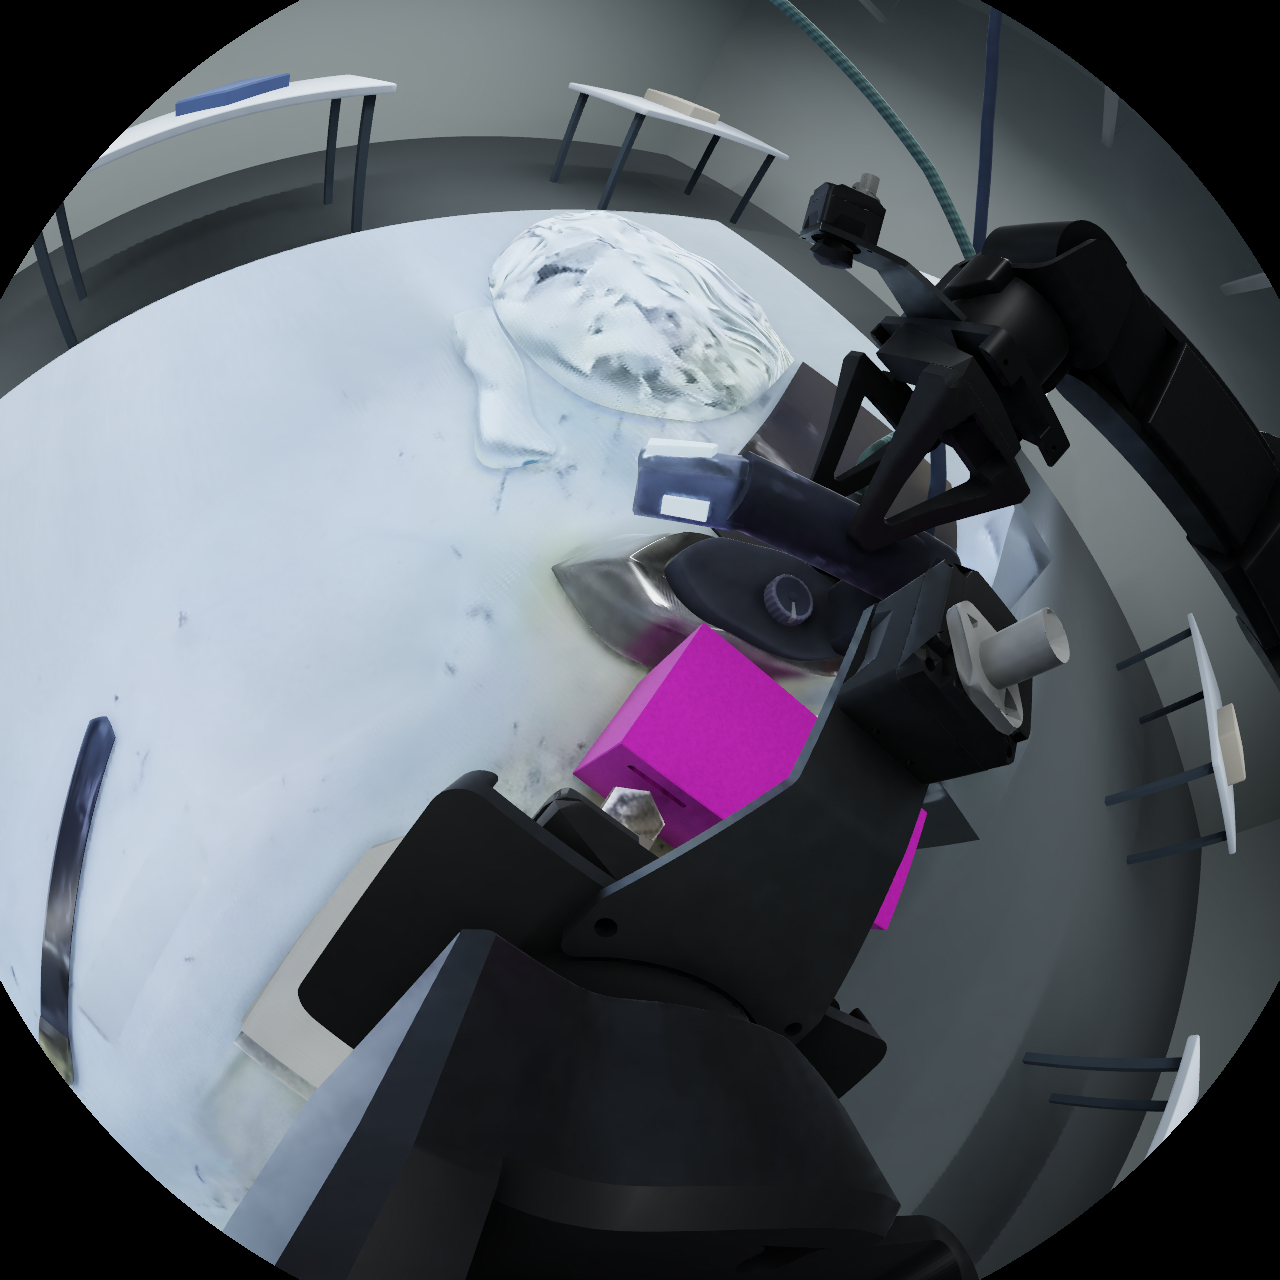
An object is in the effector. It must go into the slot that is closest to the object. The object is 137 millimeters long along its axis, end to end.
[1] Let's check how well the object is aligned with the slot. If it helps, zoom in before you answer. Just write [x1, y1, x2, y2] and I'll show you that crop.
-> [590, 730, 700, 840]
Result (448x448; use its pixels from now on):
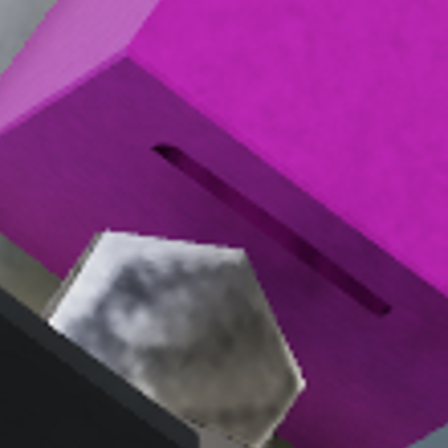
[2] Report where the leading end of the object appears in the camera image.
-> (239, 251)
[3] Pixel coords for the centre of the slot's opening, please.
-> (276, 230)
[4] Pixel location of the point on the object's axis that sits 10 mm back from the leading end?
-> (185, 335)
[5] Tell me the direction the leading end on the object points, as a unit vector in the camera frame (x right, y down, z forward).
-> [0.50, -0.65, 0.57]
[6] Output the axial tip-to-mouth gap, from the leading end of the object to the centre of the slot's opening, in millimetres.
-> 1.9 mm
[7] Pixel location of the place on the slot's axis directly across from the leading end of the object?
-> (266, 247)
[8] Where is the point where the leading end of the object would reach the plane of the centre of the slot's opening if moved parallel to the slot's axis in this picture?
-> (249, 235)
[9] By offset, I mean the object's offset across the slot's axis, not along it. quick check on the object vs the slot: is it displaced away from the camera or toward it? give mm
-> away from the camera, 5.5 mm
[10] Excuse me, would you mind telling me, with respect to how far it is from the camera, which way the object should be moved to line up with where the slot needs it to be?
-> Nearer the camera
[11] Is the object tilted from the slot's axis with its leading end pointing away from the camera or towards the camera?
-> away
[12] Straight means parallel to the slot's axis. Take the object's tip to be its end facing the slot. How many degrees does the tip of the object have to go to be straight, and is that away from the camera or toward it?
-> 3.5°, toward the camera
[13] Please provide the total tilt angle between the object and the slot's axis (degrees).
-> 3.5°
